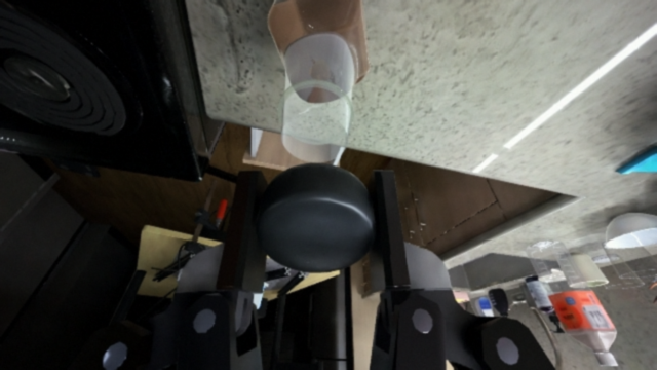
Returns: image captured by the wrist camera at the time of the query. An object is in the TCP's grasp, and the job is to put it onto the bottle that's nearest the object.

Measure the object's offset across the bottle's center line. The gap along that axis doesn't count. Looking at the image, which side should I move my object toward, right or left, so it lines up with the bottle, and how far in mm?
Left, 2.9 mm
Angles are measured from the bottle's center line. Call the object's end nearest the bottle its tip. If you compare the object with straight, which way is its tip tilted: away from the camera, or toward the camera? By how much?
Away from the camera, 17 degrees
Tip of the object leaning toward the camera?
No
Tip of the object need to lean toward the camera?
Yes
